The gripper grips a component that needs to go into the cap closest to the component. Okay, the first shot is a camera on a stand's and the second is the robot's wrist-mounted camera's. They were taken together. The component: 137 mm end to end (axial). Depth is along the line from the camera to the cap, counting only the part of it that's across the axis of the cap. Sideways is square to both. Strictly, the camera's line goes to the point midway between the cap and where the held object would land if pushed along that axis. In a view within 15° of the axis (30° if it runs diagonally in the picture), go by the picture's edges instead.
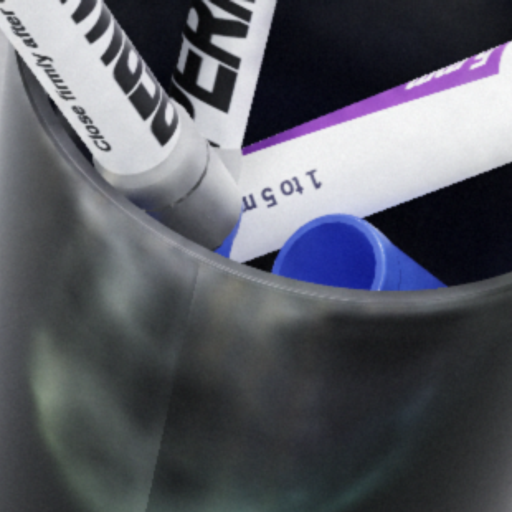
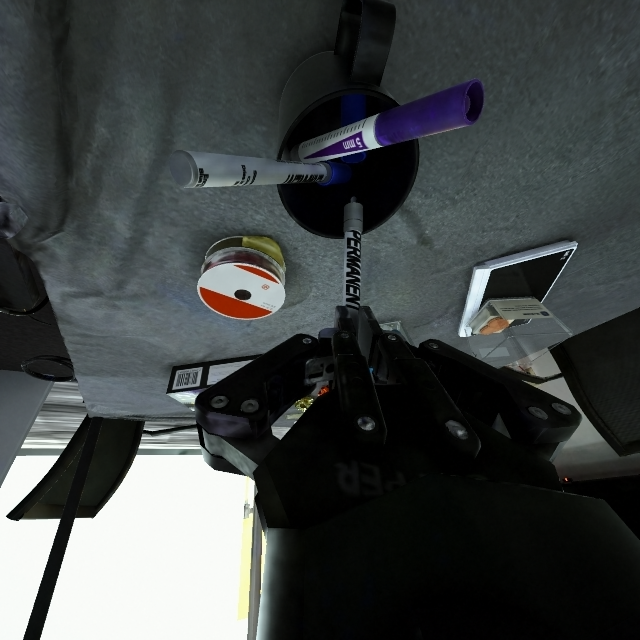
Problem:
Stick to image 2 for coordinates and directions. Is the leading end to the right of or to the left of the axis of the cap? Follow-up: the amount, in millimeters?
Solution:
right, 0.4 mm
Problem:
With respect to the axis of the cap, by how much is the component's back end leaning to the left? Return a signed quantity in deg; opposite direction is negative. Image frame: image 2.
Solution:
0.9
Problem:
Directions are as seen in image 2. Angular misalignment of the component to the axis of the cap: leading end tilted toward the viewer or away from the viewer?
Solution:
away
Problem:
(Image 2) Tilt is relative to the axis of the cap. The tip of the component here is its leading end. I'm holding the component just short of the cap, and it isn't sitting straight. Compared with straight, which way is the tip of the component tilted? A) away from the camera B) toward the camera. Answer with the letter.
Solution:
A
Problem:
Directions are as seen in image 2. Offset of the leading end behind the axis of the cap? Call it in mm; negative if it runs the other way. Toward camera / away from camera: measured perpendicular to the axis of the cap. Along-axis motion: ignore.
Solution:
5.1
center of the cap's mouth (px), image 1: [327, 274]
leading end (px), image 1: [214, 244]
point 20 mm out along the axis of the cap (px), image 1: [253, 221]
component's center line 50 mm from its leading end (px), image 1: [61, 27]
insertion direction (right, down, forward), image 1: [0.44, 0.32, 0.84]
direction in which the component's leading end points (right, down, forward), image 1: [0.31, 0.48, 0.82]
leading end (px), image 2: [353, 196]
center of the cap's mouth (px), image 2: [353, 157]
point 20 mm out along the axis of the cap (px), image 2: [353, 188]
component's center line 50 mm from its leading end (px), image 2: [352, 267]
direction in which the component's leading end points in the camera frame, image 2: [0.03, -0.99, 0.11]
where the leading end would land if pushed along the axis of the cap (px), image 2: [353, 161]
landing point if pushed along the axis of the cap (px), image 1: [303, 305]
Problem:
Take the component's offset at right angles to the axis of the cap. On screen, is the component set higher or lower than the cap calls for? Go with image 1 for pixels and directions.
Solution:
lower
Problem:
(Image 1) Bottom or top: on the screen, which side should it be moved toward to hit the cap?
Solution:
top
